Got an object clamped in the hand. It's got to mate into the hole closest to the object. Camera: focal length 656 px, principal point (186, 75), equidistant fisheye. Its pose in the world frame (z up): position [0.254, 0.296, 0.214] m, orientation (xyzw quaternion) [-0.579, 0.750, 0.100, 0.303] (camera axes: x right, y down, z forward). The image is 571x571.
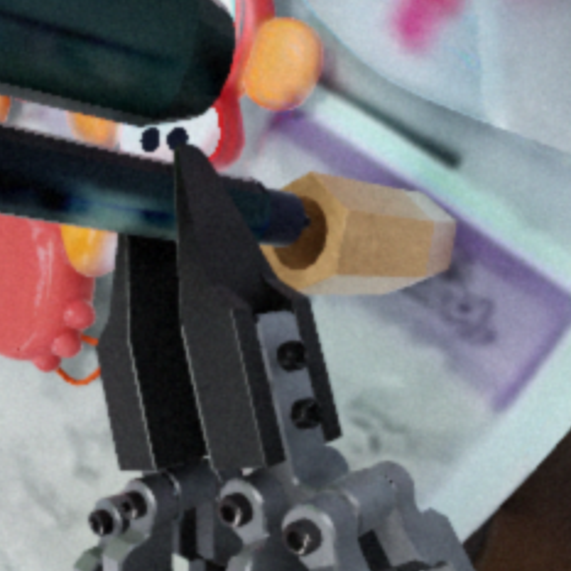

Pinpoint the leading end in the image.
(308, 222)
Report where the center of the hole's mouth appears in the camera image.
(298, 233)
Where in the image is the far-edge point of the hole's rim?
(271, 229)
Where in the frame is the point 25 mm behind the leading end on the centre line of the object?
(232, 211)
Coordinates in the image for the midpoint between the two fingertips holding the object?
(160, 154)
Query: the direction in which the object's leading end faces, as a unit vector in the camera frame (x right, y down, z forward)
[0.77, 0.25, 0.59]
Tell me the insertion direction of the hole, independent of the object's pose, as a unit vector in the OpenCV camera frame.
[0.78, 0.24, 0.57]
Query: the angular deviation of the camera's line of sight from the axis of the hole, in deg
43
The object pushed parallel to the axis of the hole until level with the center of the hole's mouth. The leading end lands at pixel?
(314, 223)
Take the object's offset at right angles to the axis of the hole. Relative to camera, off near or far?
Near
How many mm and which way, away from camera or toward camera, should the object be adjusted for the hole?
5 mm away from the camera.
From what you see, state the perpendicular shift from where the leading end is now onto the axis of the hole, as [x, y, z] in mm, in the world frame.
[-1.3, 5.1, -1.3]
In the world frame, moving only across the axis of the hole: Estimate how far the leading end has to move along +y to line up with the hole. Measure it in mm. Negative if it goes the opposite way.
5
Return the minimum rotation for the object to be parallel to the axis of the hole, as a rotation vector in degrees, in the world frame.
[-1, 0, 0]
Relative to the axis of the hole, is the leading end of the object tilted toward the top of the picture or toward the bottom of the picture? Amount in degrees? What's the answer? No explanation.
1 deg down
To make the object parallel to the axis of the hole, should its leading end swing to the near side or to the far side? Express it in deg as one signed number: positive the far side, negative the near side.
-1
